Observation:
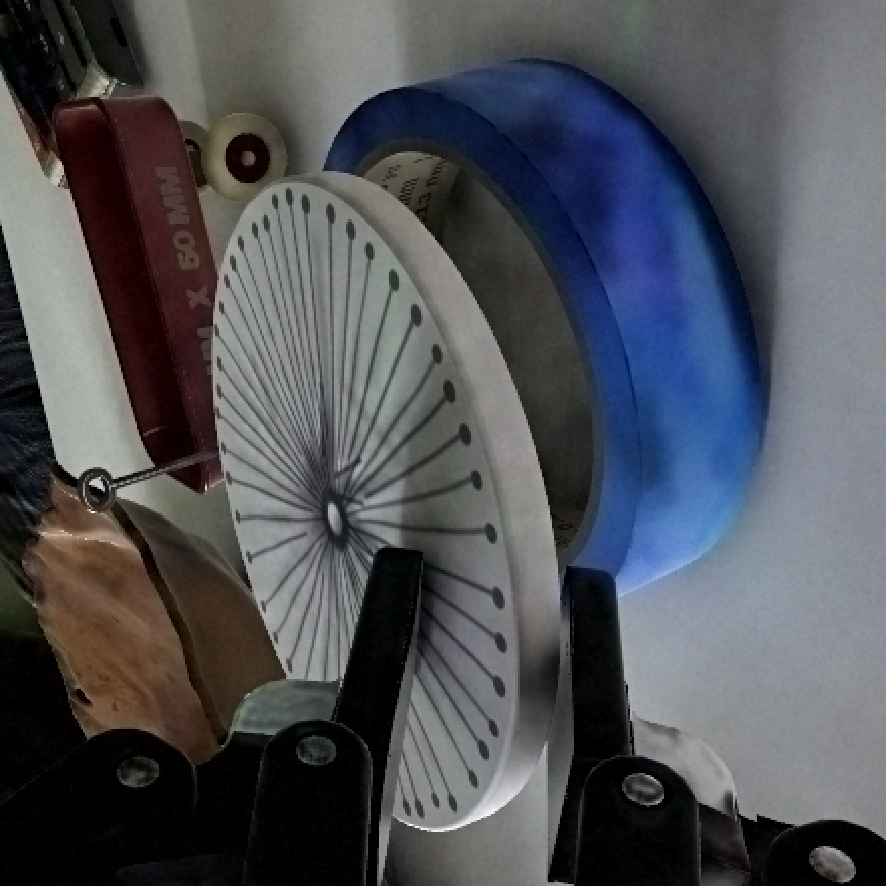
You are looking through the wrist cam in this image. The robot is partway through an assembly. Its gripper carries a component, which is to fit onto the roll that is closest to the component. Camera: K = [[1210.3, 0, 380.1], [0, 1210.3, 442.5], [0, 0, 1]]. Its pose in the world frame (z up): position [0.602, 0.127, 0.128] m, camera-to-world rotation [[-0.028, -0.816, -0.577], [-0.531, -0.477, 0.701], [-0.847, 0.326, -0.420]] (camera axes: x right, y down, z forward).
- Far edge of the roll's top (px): [348, 415]
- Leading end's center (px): [375, 497]
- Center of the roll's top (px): [450, 367]
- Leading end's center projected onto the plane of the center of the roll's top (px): [500, 446]
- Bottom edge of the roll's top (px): [549, 626]
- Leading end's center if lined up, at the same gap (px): [325, 412]
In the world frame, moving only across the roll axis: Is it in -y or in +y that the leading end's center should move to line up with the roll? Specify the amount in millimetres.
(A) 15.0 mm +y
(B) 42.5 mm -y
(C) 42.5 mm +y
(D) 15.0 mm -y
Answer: A
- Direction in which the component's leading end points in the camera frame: [0.88, -0.21, 0.43]
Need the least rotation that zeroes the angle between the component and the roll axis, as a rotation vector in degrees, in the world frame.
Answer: [4, -6, 0]
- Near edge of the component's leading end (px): [543, 449]
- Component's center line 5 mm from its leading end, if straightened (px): [348, 508]
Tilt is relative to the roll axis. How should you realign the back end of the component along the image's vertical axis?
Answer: Tilt it down
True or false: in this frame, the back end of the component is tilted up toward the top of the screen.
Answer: True
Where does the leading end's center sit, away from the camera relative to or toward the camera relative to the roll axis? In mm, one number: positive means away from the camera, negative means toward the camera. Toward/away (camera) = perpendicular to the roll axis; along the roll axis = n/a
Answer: -6.5
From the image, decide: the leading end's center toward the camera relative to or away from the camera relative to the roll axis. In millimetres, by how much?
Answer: 6.5 mm toward
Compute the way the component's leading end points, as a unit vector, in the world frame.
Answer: [-0.10, -0.07, -0.99]
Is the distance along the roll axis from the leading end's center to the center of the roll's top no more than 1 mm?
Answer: No
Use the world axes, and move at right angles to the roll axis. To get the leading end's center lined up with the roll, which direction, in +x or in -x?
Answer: +x
